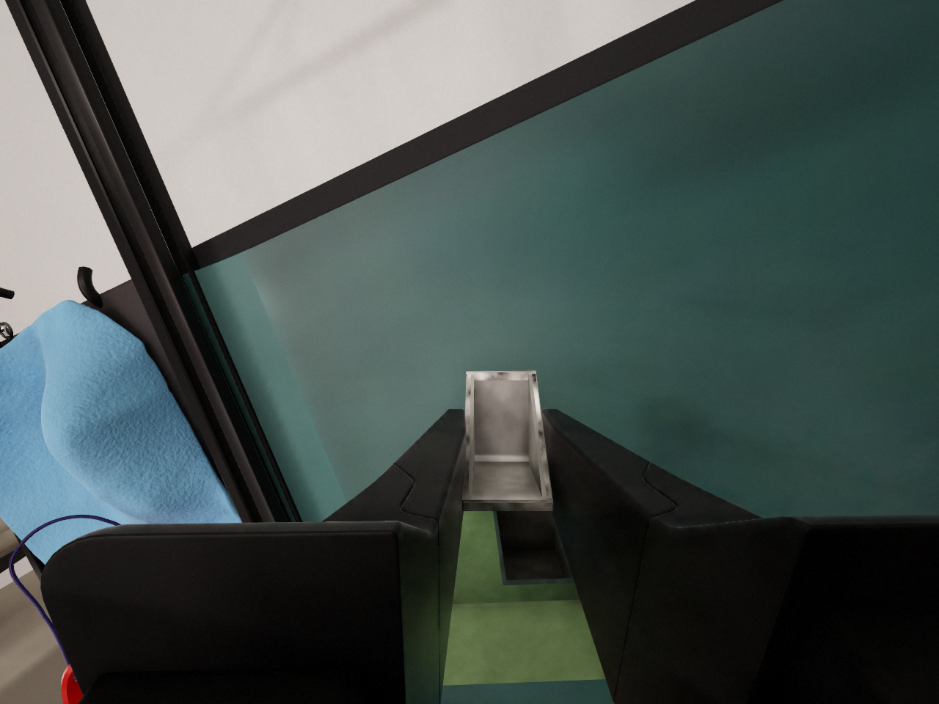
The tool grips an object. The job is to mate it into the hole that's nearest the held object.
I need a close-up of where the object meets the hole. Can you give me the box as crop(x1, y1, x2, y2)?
crop(270, 234, 740, 704)
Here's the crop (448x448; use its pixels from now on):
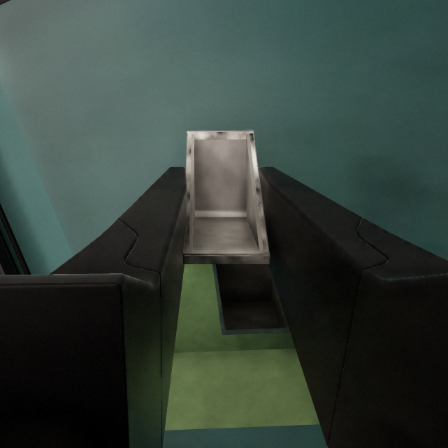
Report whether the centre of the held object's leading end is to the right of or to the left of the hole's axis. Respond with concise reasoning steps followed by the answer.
Leading end at (222, 243), hole at (251, 289)
Gap along the axis ≈ 24.1 mm
Pushed straight in, it lands at (223, 325)
Its miss has a component of 28.5 px to the left
Scale that way ≈ 3.61 px/mm
Offset = 28.5 / 3.61 = 7.9 mm
So: left
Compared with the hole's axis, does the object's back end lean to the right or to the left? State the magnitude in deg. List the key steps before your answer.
Leading end at (222, 243)
20 mm back along its center line: (222, 163)
If it were straight, that would be at (222, 167)
The difference has a component of 1.0 px to the left
At about 4.11 px/mm, that's 1.0 / 4.11 = 0.2 mm
Its back end leans asin(0.2 / 20) = 1° that way, so its leading end points to the right
So: left, 1 degree
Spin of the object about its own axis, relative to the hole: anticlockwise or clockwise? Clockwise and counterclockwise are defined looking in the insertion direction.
clockwise
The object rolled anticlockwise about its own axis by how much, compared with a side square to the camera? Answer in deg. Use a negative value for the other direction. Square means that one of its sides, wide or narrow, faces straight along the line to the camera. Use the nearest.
3
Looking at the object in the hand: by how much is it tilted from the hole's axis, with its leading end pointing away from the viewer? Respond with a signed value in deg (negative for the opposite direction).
-12
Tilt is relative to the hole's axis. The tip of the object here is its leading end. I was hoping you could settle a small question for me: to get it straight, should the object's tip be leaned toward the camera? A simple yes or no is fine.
No
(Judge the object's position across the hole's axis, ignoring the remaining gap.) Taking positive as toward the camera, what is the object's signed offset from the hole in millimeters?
+15.8 mm
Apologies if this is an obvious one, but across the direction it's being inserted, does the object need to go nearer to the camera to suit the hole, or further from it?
further
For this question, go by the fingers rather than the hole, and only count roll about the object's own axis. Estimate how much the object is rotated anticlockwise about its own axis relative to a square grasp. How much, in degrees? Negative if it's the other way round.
-4
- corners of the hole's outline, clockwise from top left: (215, 259), (272, 257), (299, 327), (225, 329)
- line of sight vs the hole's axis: 54 degrees
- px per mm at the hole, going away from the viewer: 2.1
